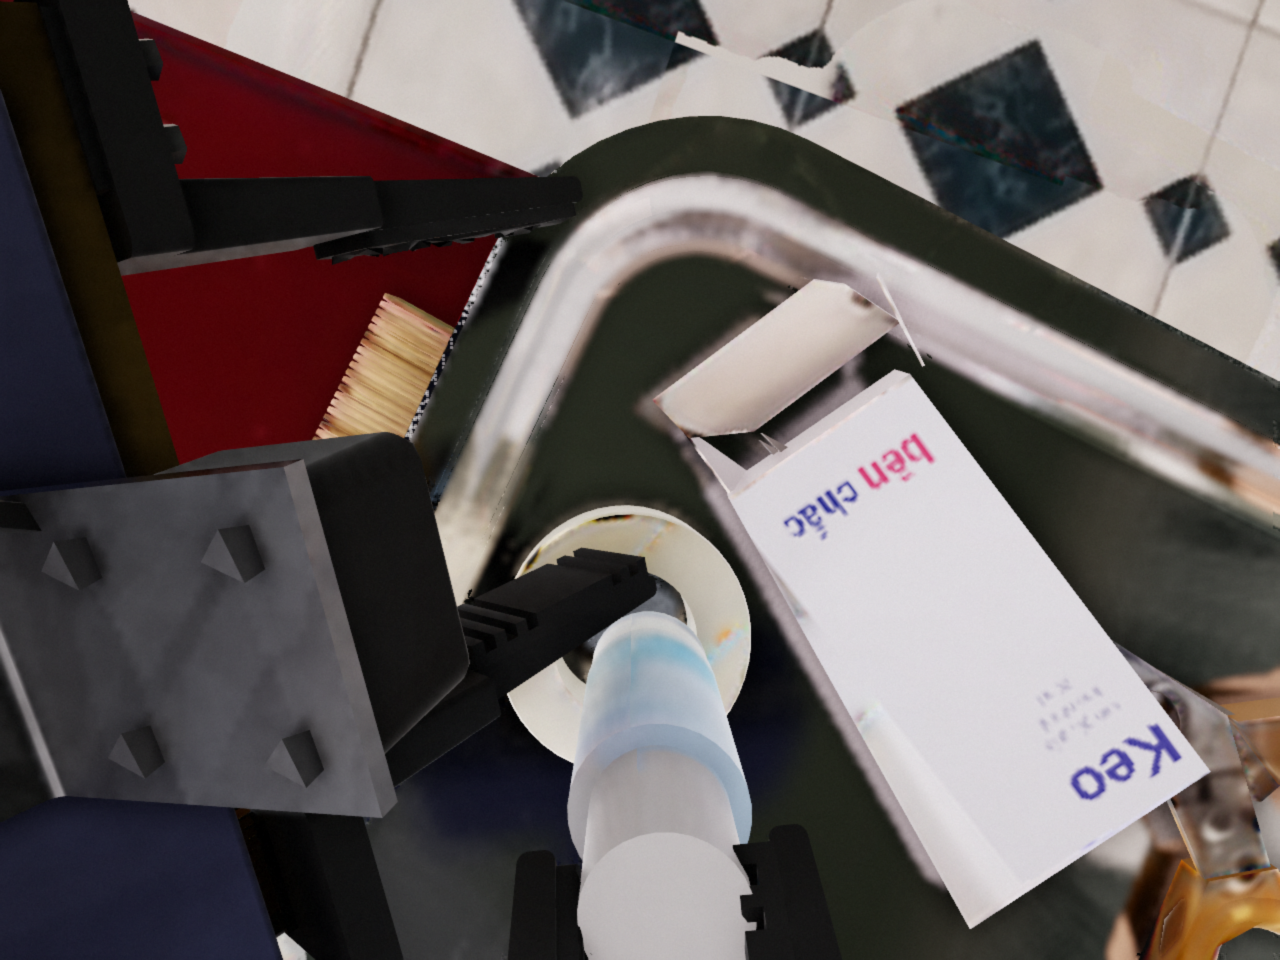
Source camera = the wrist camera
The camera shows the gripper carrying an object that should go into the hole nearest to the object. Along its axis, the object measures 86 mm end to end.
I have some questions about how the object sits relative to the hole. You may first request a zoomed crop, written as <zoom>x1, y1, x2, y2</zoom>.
<zoom>390, 450, 830, 890</zoom>
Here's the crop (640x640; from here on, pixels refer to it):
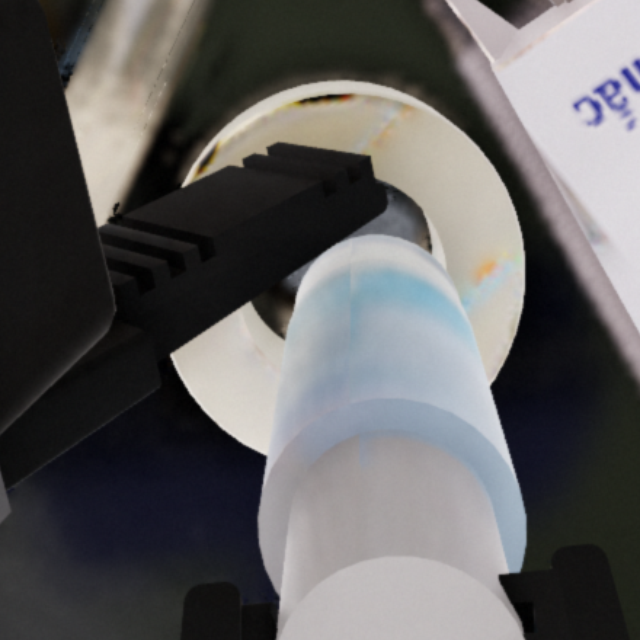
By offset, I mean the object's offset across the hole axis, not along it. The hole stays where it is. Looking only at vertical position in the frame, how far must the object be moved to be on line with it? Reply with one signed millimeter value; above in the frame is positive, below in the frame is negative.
+4 mm
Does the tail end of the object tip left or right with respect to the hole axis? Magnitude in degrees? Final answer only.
4° left
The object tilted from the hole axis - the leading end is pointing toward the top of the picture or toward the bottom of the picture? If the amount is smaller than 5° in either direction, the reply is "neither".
neither
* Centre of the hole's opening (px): (342, 281)
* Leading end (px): (378, 317)
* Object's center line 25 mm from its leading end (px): (382, 379)
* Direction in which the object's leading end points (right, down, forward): [-0.01, -0.07, 1.00]
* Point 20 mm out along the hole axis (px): (352, 321)
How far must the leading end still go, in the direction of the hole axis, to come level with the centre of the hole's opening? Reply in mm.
Hard to tell from nearly end-on: probably 0 to 12 mm. A side view would help.
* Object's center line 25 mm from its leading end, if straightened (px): (396, 375)
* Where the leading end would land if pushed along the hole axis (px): (376, 311)
